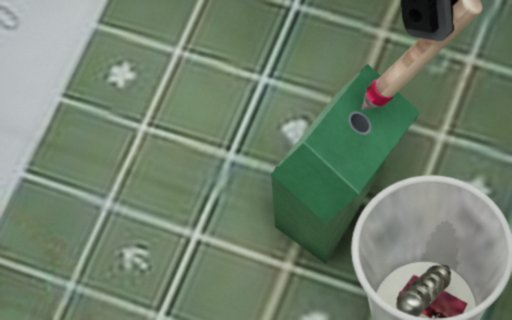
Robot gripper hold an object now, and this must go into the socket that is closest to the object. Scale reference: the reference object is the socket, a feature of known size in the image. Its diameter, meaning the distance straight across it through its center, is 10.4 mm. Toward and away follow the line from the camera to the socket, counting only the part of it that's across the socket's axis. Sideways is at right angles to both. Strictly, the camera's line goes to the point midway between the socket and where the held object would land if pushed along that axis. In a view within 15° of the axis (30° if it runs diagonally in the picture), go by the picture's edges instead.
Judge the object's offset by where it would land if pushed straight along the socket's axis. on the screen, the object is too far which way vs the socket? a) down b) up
b
